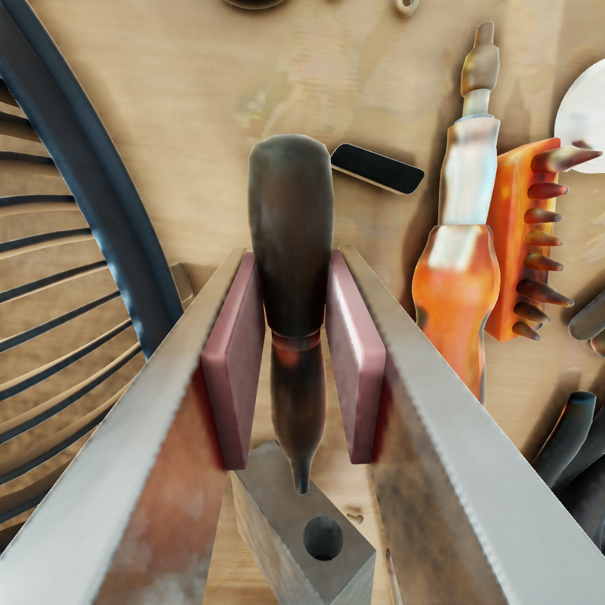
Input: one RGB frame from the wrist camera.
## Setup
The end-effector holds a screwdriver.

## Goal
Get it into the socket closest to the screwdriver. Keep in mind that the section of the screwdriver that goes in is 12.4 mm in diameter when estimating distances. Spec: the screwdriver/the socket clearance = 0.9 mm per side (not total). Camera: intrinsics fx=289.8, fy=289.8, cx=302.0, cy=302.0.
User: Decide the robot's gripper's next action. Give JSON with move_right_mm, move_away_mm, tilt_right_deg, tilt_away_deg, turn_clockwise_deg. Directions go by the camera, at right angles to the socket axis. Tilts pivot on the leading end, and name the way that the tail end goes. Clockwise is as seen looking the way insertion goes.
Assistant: {"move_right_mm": 7.3, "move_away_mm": -2.4, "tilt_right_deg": 1, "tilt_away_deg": 2, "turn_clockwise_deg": 0}
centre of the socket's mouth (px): (323, 537)
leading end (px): (301, 489)
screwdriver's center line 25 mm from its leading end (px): (299, 432)
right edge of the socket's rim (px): (343, 537)
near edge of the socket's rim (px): (323, 560)
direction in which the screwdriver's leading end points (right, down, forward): [0.02, 0.93, 0.36]
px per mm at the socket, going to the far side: 3.1
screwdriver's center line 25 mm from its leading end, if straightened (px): (300, 430)
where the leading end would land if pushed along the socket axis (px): (302, 529)
